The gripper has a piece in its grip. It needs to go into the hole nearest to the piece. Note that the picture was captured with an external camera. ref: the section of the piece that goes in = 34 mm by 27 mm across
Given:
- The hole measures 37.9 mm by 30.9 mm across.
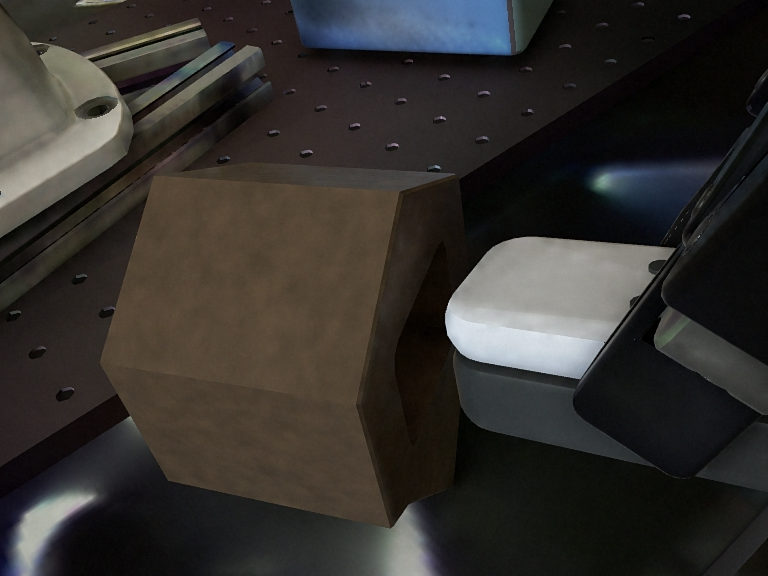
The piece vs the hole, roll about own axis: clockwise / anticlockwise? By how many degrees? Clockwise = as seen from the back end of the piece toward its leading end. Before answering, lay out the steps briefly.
Across its leading end, its midline runs from (464, 271) to (481, 373)
Matched to the hole, that would run from (460, 277) to (485, 367)
So it's rolled about 9° clockwise
Answer: 9° clockwise

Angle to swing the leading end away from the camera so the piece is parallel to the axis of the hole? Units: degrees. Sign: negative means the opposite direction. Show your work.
If it were straight, the piece would be seen about 77° from end-on
It's seen about 66° from end-on
Its back end leans 77 - 66 = 11° nearer to the camera, so its leading end points further from the camera
Answer: -11

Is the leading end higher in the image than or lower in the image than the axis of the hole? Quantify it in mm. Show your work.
Leading end at (473, 324), hole at (428, 341)
Gap along the axis ≈ 11.8 mm
Pushed straight in, it lands at (418, 318)
Its miss has a component of 21.8 px toward the top of the picture
Scale that way ≈ 4.69 px/mm
Offset = 21.8 / 4.69 = 4.6 mm
Answer: 4.6 mm higher

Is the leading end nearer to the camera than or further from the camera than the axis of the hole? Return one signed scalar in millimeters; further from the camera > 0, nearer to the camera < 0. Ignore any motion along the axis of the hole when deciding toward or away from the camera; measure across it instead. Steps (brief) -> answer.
Leading end at (473, 324), hole at (428, 341)
Gap along the axis ≈ 11.8 mm
Pushed straight in, it lands at (418, 318)
Its miss has a component of 12.6 px nearer to the camera
Scale that way ≈ 1.32 px/mm
Offset = 12.6 / 1.32 = 9.5 mm
Answer: -9.5

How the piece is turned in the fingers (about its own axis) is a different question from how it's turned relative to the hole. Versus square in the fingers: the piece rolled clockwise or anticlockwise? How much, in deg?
0°

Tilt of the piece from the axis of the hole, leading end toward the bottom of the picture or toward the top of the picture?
up
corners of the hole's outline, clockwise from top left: (443, 232), (456, 329), (412, 453), (391, 356)
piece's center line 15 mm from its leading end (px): (544, 335)
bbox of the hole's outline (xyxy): [391, 232, 456, 453]
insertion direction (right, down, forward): [-0.94, -0.10, 0.33]
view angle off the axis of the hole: 74°
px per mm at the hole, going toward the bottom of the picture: 4.6
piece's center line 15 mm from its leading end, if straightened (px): (547, 333)
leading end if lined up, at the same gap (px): (480, 348)
